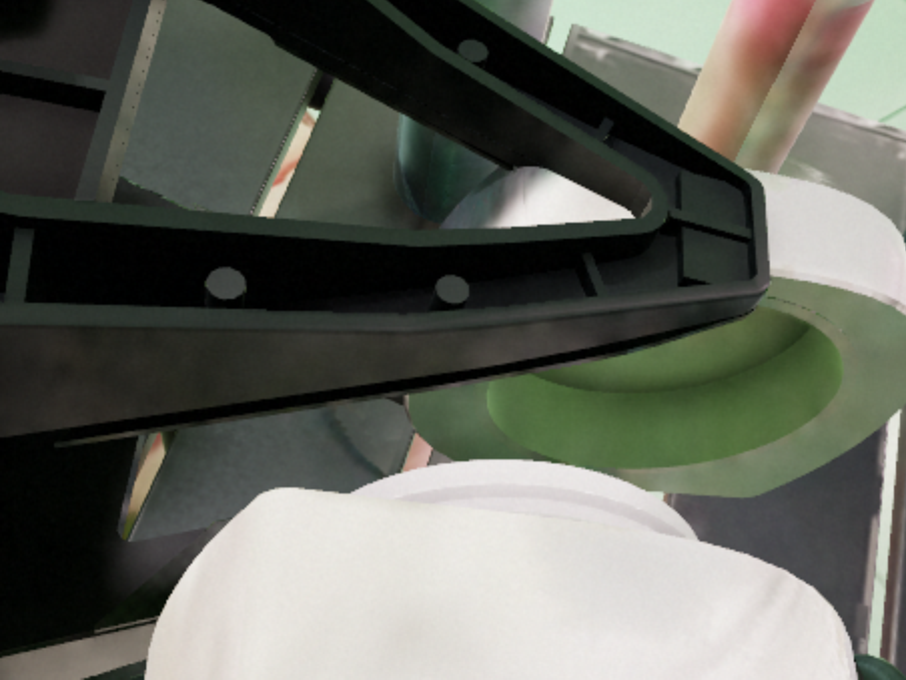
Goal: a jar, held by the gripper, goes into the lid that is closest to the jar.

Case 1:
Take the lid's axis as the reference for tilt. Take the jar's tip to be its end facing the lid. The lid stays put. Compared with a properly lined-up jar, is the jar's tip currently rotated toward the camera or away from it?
The tip is rotated 11° away from the camera.

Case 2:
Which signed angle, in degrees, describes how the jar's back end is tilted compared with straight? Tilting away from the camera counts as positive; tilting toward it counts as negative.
-11°

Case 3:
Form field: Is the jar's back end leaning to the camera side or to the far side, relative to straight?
The back end leans 11° to the camera side.

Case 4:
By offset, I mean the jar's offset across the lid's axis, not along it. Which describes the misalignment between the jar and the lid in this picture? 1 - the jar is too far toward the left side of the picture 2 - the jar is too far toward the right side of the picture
1

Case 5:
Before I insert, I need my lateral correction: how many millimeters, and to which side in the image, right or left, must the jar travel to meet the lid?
17 mm, right

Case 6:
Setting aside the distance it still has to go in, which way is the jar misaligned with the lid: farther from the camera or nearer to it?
Nearer

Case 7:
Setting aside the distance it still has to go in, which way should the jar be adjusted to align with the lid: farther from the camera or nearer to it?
Farther
